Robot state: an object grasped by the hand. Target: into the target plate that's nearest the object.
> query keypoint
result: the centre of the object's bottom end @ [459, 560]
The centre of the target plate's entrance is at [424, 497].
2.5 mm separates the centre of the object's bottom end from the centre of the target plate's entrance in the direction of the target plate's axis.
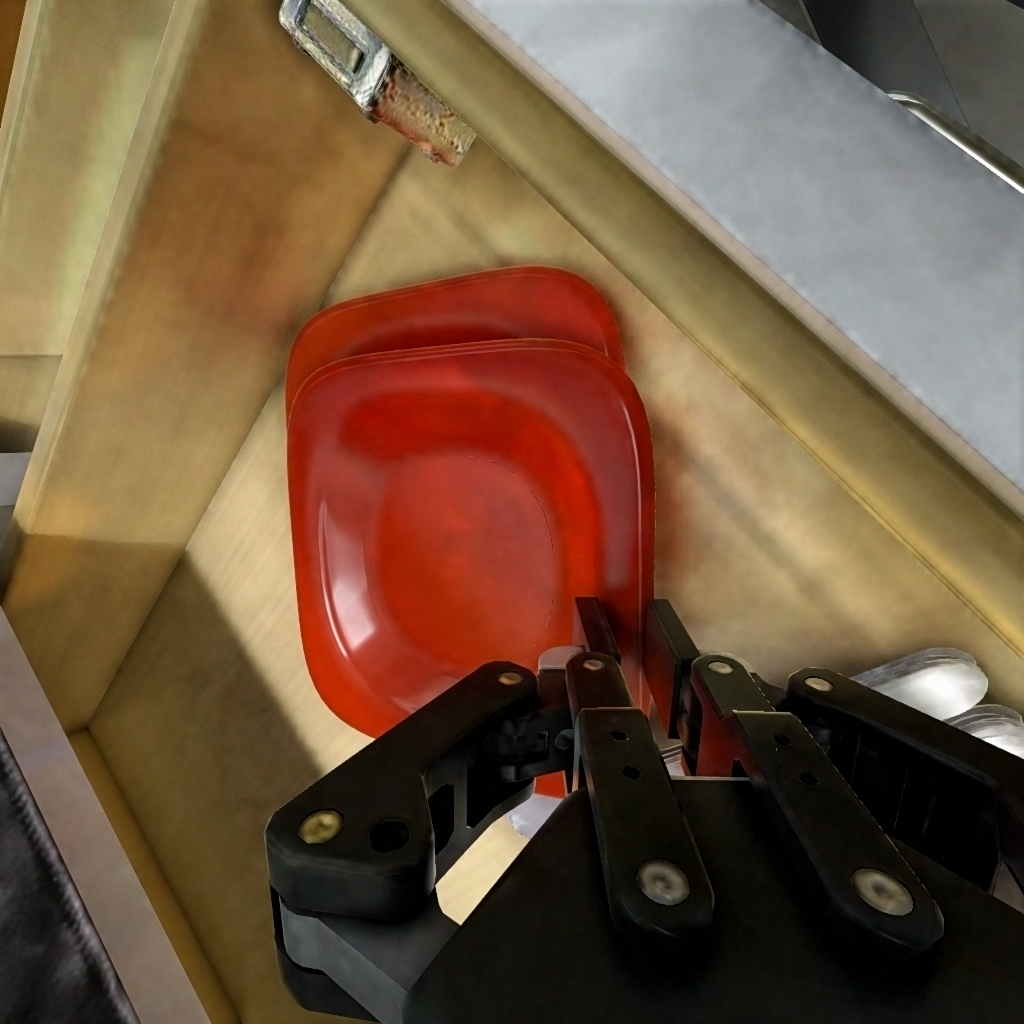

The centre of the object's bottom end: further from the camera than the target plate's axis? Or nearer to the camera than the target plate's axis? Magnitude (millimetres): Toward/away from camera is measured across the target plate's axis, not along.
nearer, 10.7 mm
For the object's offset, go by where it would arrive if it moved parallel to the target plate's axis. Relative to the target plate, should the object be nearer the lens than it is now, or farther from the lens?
Farther
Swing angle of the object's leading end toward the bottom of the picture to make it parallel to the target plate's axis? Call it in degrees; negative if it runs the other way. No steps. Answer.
1
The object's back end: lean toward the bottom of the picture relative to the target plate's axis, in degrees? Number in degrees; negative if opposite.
1
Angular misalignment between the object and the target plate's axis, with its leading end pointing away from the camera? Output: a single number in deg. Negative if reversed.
0
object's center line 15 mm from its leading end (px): [435, 570]
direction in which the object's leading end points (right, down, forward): [0.49, -0.14, 0.86]
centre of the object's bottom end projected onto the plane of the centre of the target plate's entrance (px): [463, 559]
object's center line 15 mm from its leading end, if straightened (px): [434, 569]
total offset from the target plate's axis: 28.7 mm
